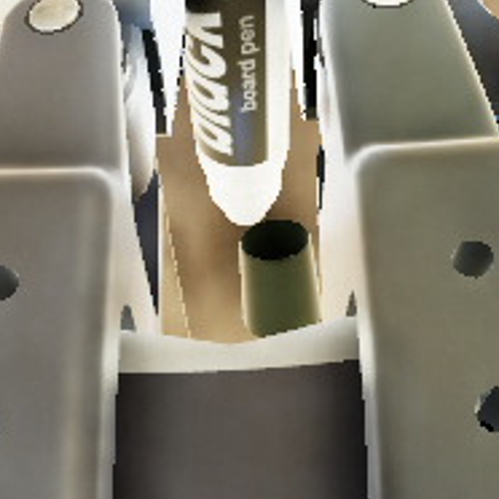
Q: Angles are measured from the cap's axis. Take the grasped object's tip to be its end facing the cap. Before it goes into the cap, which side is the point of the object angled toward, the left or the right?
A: It's angled toward the left.
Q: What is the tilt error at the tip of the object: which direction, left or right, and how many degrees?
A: Left, 3°
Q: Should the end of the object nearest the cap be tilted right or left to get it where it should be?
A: right
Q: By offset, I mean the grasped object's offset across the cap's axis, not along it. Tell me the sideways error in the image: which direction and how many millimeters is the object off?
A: Left, 5 mm
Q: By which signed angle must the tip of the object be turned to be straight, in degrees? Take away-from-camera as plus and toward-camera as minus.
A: -25°
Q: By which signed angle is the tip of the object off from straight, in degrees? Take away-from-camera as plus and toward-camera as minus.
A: +25°
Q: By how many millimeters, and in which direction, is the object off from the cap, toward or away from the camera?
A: 3 mm away from the camera
